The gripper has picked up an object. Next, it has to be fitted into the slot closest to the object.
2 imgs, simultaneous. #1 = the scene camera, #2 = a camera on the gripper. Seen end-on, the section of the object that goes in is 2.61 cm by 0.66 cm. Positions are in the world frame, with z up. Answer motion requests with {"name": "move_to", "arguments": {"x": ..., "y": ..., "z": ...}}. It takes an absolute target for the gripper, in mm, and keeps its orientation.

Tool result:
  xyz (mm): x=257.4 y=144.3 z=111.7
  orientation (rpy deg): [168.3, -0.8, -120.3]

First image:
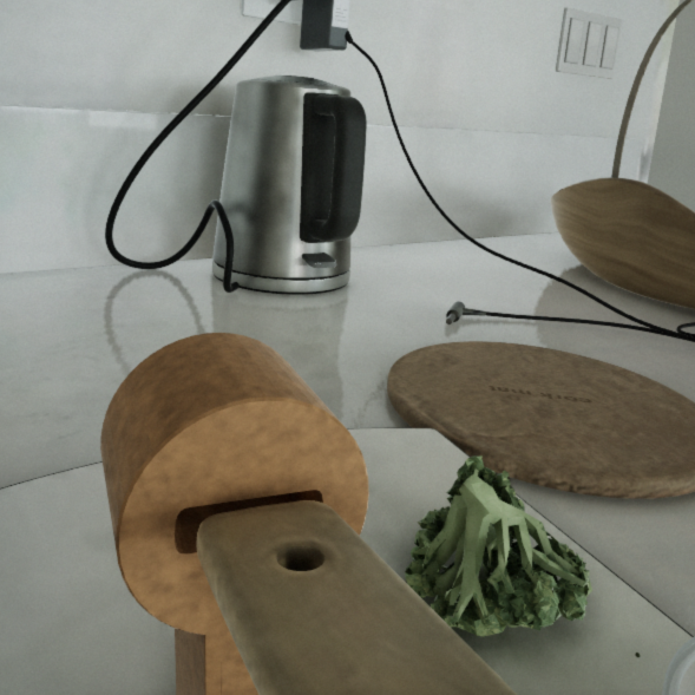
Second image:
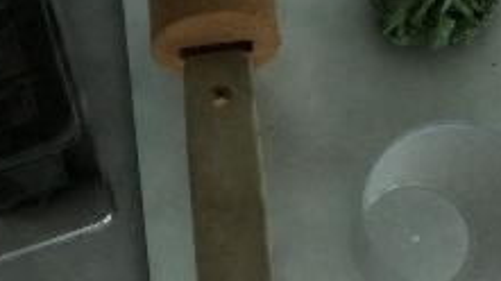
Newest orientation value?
[168.3, -0.8, -120.3]
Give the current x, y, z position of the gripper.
x=257.4 y=144.3 z=111.7
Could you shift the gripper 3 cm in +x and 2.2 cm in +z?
{"name": "move_to", "arguments": {"x": 287.4, "y": 144.3, "z": 133.7}}
